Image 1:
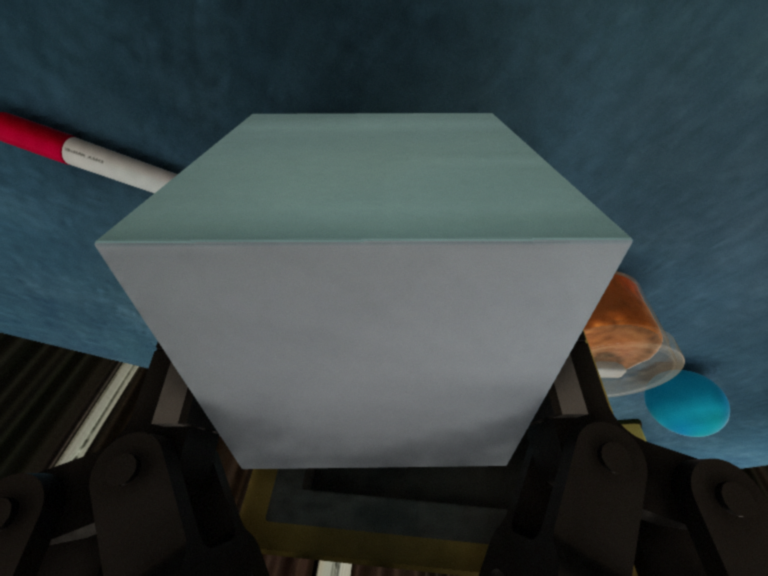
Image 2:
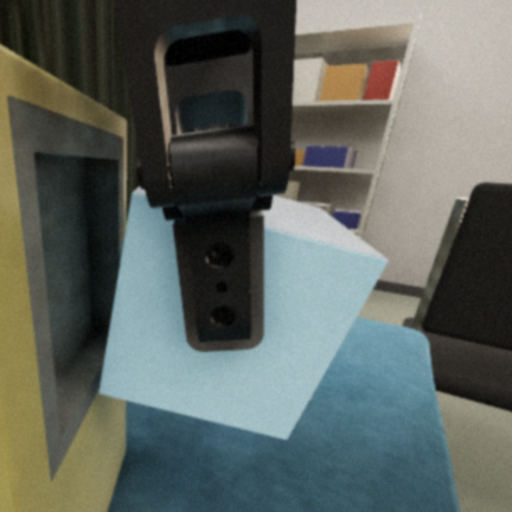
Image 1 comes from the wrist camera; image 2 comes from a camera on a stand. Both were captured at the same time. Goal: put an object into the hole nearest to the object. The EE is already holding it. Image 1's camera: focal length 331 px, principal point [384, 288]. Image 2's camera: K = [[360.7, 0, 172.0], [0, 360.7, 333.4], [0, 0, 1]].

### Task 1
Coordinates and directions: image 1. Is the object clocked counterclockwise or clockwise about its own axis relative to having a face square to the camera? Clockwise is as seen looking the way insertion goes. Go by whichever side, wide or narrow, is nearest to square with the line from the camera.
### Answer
clockwise

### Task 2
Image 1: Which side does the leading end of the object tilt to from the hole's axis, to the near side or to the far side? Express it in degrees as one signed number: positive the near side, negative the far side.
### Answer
10

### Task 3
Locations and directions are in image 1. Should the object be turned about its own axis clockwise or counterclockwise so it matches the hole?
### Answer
clockwise

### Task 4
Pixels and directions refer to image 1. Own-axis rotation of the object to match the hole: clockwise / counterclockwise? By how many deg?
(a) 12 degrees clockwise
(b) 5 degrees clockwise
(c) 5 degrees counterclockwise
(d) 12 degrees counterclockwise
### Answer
b

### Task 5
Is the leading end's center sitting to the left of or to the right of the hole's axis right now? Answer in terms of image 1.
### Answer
left

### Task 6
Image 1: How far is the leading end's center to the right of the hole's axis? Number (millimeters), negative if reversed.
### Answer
-19.1

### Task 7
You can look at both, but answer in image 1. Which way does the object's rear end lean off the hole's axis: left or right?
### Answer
left

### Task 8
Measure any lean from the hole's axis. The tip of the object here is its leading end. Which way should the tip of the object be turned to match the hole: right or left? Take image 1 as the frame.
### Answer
Left
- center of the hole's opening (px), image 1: [428, 380]
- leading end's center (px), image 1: [375, 361]
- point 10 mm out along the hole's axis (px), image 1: [431, 368]
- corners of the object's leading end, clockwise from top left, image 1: [293, 295], [458, 294], [507, 466], [241, 470]
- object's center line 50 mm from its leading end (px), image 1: [372, 234]
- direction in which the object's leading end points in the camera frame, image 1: [0.00, 0.77, 0.64]
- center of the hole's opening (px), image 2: [93, 278]
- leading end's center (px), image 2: [133, 269]
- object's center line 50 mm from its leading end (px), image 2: [257, 301]
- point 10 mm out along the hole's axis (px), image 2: [122, 281]
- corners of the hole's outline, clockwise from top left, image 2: [33, 151], [118, 160], [119, 332], [60, 439]
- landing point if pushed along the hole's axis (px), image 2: [108, 267]
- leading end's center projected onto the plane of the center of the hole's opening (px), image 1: [376, 374]
